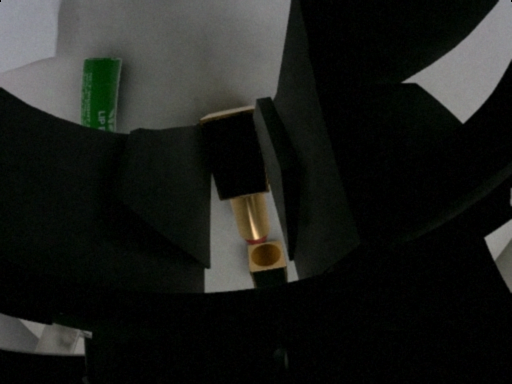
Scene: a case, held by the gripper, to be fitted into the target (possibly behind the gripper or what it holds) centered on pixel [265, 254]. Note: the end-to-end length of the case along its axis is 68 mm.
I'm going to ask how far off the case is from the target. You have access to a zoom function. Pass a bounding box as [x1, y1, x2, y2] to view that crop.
[180, 90, 430, 340]
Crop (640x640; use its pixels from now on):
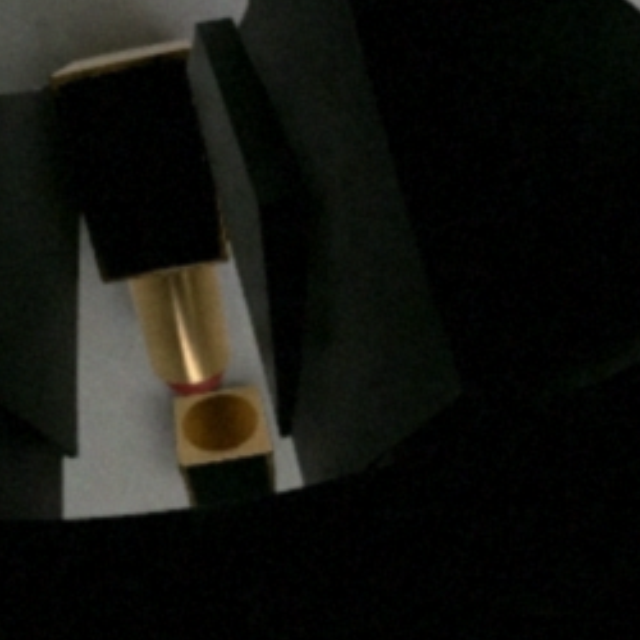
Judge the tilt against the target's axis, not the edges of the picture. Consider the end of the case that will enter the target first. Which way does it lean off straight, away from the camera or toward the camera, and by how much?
Toward the camera, 6°
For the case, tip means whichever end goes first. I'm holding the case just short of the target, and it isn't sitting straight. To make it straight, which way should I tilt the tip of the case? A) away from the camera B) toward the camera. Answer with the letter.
A
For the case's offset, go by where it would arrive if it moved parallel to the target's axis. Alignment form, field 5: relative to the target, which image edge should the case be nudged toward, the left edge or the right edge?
Right edge
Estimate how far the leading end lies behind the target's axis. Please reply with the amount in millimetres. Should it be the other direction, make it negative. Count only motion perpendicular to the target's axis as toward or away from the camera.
-6
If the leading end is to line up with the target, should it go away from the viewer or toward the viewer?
Away
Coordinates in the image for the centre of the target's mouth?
(219, 421)
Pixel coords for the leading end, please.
(195, 378)
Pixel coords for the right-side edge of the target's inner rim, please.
(257, 413)
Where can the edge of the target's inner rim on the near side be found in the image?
(226, 451)
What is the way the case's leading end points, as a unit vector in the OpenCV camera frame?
[0.18, 0.89, 0.43]
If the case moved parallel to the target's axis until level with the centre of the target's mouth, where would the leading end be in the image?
(210, 443)
